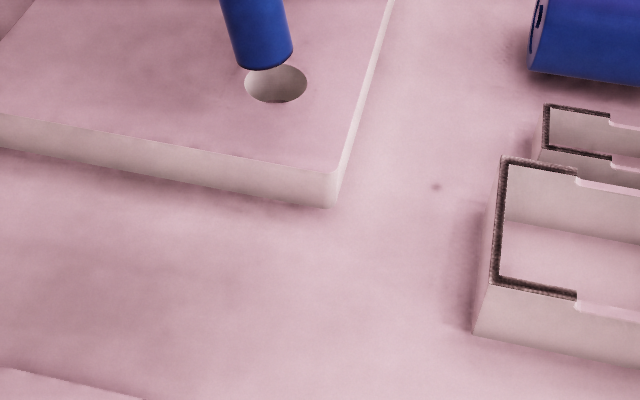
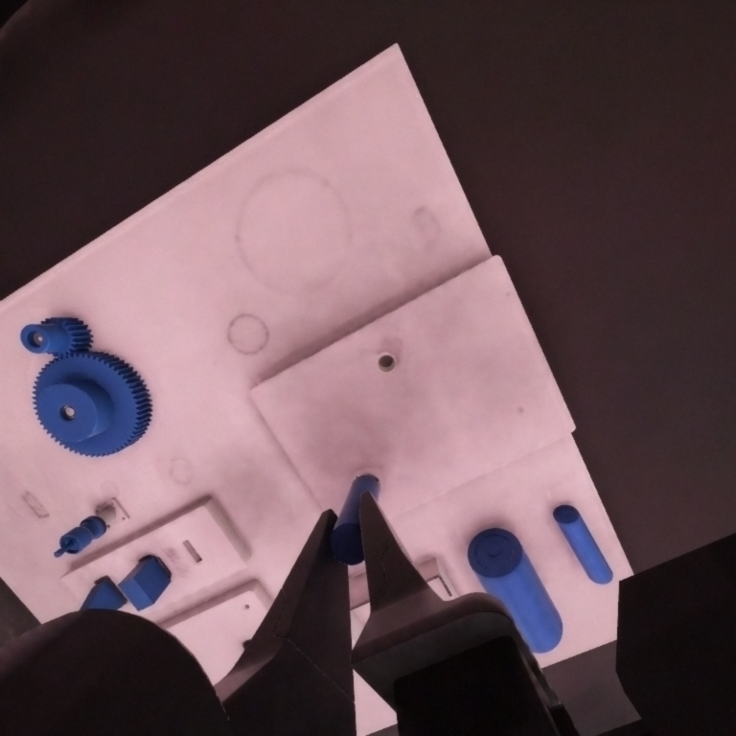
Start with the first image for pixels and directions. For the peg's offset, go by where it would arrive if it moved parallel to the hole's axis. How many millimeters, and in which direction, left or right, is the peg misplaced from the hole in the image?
2.8 mm, left
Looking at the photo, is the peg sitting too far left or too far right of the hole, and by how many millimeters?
Too far left, 2.8 mm
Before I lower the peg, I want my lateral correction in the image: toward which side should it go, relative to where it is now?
The right.
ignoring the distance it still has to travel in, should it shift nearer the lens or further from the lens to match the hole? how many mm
nearer the lens, 2.5 mm
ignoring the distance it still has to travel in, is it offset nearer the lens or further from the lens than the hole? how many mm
further from the lens, 2.5 mm
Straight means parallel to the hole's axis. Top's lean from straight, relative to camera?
4° away from the camera.
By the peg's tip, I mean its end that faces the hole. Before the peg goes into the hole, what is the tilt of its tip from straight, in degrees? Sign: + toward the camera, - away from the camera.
+4°
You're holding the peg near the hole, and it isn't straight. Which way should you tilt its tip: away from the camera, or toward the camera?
away
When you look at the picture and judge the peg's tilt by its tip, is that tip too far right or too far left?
The tip is too far right.
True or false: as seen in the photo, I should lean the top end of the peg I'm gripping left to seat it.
False
